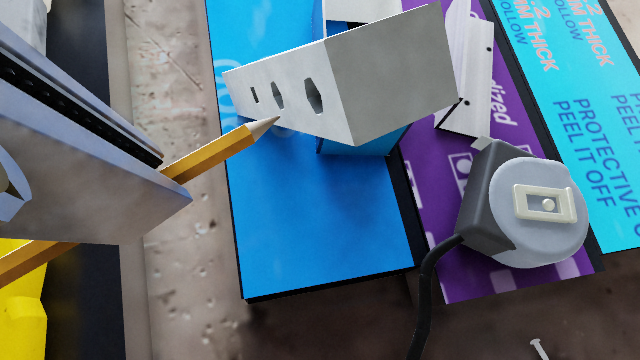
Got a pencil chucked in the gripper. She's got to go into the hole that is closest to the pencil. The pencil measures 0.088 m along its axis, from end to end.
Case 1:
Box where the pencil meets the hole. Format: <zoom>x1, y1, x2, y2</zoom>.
<zoom>200, 60, 340, 200</zoom>
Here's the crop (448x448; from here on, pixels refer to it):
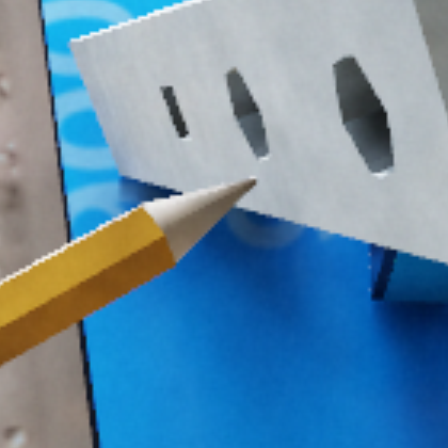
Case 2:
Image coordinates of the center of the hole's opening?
(247, 115)
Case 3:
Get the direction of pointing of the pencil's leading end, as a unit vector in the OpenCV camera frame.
[0.80, -0.52, 0.31]
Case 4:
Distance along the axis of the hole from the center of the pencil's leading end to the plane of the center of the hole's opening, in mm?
2 mm
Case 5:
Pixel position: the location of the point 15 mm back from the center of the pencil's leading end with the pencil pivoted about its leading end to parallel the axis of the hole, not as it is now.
(118, 233)
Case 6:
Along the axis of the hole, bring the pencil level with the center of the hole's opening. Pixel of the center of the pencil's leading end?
(269, 174)
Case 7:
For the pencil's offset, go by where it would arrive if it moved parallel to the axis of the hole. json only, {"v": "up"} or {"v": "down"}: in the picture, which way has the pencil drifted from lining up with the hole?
{"v": "down"}
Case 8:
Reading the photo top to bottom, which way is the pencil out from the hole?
Toward the bottom
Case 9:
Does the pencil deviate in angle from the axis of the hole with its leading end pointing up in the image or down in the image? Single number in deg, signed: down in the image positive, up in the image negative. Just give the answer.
-7.5
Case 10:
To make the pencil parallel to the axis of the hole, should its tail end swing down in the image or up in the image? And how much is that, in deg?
7.5° up
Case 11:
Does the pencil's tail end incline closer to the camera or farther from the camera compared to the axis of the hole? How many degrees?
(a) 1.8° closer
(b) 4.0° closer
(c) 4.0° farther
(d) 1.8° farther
b
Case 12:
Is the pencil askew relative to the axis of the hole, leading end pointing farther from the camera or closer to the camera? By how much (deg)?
4.0° farther
